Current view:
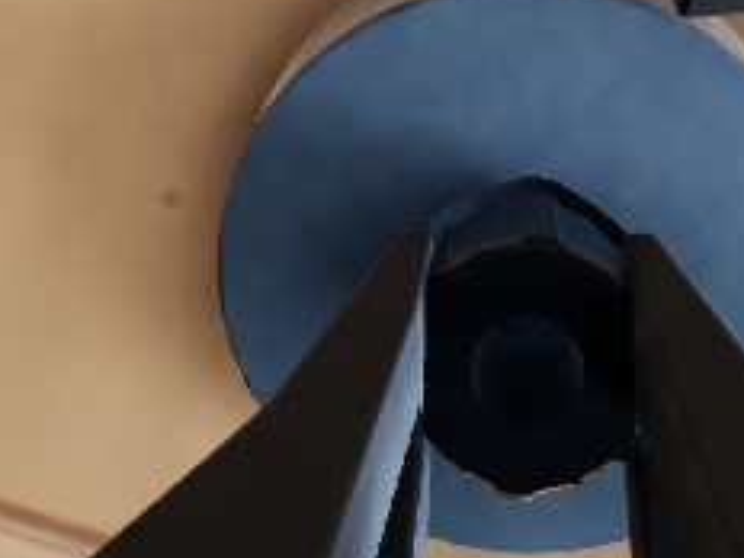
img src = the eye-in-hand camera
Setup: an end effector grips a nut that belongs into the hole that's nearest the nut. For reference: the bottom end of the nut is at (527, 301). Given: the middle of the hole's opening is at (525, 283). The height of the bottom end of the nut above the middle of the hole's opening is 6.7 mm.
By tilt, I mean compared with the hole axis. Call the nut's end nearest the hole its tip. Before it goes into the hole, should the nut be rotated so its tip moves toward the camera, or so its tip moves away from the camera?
It should be rotated so its tip moves toward the camera.
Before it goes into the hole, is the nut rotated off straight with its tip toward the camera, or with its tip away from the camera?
It's rotated with its tip away from the camera.
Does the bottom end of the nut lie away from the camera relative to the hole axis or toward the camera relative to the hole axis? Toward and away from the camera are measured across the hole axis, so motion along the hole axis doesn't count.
toward
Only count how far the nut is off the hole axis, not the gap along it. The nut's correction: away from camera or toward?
Away from the camera.
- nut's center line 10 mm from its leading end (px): (527, 343)
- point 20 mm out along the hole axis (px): (528, 407)
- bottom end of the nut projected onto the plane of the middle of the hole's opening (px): (526, 265)
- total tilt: 10.7°
